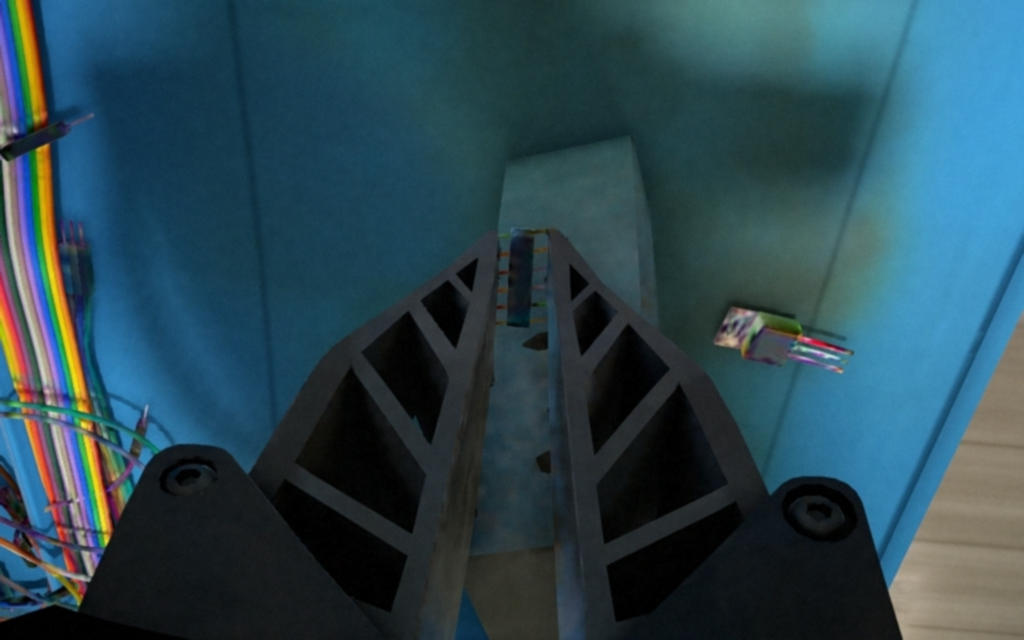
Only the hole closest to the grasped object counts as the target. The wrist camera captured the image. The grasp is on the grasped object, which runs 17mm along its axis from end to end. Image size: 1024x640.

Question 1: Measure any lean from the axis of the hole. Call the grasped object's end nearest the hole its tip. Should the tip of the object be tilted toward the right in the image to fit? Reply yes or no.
yes
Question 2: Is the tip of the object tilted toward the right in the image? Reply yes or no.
no
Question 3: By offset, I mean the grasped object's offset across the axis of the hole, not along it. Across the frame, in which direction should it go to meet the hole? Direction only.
right
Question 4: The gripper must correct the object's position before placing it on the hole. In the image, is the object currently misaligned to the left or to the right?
To the left
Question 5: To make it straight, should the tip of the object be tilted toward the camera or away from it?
The tip should be tilted 4° toward the camera.
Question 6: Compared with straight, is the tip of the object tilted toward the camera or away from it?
The tip is tilted 4° away from the camera.
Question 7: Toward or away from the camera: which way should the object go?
Toward the camera
